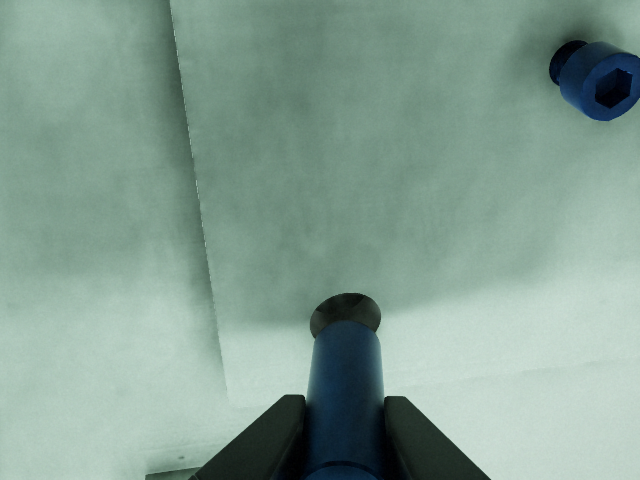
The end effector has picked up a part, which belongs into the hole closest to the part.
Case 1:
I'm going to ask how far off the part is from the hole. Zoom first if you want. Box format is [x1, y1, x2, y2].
[210, 220, 470, 480]
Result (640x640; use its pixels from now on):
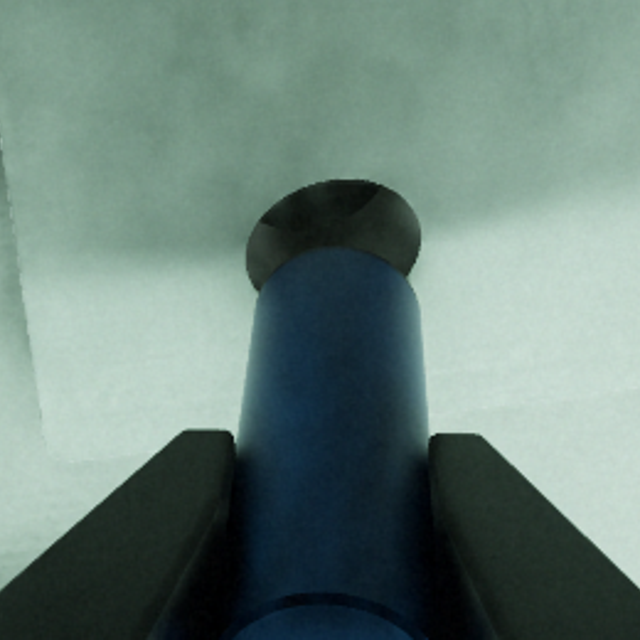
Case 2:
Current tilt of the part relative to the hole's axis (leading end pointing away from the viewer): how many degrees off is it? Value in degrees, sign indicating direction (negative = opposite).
16
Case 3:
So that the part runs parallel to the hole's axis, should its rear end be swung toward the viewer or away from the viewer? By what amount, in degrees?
away, 16°
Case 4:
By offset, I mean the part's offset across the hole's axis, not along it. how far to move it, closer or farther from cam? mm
closer, 4 mm
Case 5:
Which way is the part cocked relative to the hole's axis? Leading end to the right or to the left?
right
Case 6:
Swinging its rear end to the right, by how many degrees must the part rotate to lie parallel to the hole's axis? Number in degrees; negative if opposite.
8
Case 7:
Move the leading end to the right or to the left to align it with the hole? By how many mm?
right, 1 mm
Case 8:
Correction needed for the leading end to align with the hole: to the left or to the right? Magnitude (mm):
right, 1 mm
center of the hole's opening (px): (334, 250)
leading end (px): (337, 317)
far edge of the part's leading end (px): (354, 389)
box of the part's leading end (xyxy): [254, 243, 420, 389]
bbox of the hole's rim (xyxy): [247, 179, 420, 317]
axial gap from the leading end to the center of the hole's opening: 5 mm
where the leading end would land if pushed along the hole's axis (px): (327, 283)
